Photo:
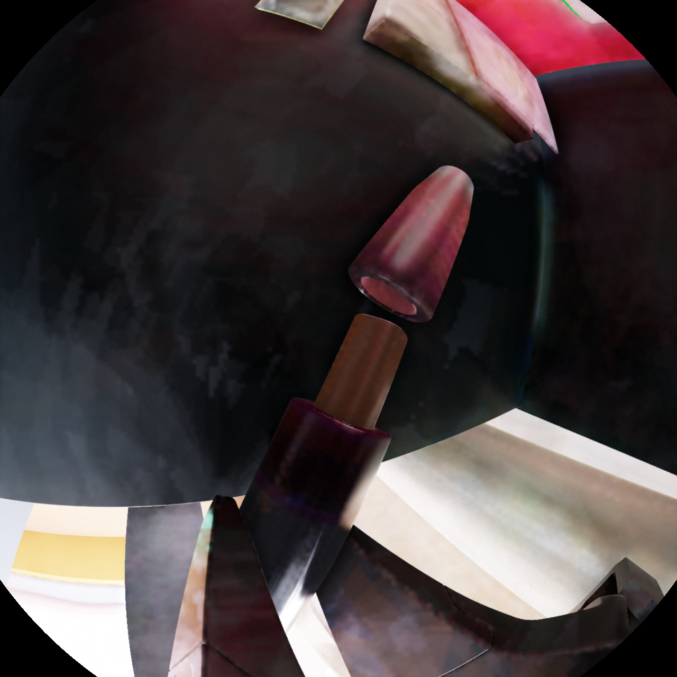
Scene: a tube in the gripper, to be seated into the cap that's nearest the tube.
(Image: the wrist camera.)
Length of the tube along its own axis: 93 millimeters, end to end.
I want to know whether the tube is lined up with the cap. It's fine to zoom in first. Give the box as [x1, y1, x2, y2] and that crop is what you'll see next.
[210, 240, 490, 520]
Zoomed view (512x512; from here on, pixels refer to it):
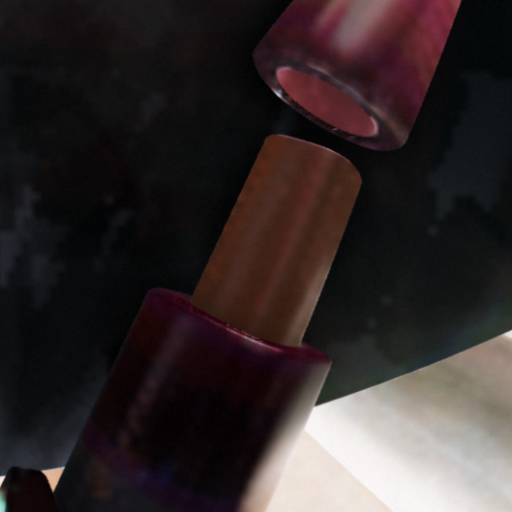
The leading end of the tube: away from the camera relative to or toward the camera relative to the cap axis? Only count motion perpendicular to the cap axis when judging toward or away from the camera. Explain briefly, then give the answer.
Leading end at (316, 157), cap at (326, 104)
Gap along the axis ≈ 5.2 mm
Pushed straight in, it lands at (340, 117)
Its miss has a component of 4.0 px away from the camera
Scale that way ≈ 2.77 px/mm
Offset = 4.0 / 2.77 = 1.4 mm
Final answer: away
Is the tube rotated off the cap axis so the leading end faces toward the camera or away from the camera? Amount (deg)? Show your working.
If it were straight, the tube would be seen about 78° from end-on
It's seen about 77° from end-on
Its rear end leans 78 - 77 = 1° toward the camera, so its leading end points away from the camera
Final answer: 1° away
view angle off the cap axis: 72°
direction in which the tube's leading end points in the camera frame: [0.39, -0.91, 0.13]
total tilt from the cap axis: 9°
